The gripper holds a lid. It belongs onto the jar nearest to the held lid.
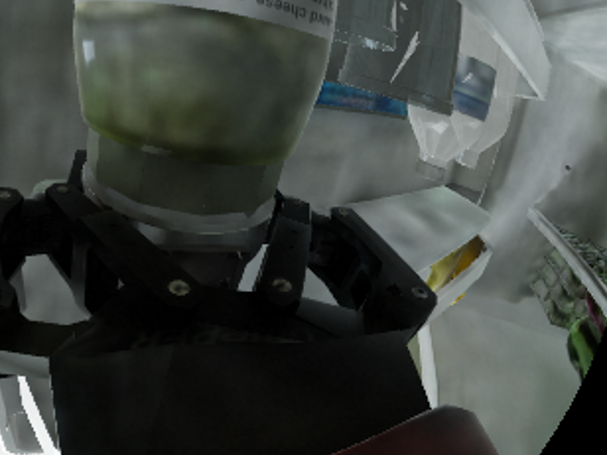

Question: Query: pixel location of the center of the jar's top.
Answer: (181, 168)
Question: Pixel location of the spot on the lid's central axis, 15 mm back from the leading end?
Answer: (174, 210)
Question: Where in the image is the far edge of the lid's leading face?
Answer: (186, 145)
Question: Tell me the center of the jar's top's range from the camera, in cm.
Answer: 12.9 cm
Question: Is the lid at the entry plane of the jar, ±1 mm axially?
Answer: no
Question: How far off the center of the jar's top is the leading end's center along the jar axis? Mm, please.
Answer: 6 mm
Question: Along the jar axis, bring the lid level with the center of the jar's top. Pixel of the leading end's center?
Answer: (183, 162)
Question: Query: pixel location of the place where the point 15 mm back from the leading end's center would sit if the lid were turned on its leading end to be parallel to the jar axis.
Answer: (174, 211)
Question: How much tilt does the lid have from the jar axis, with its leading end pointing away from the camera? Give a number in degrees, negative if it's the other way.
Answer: -1
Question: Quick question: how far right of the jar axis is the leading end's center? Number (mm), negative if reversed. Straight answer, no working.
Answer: 0
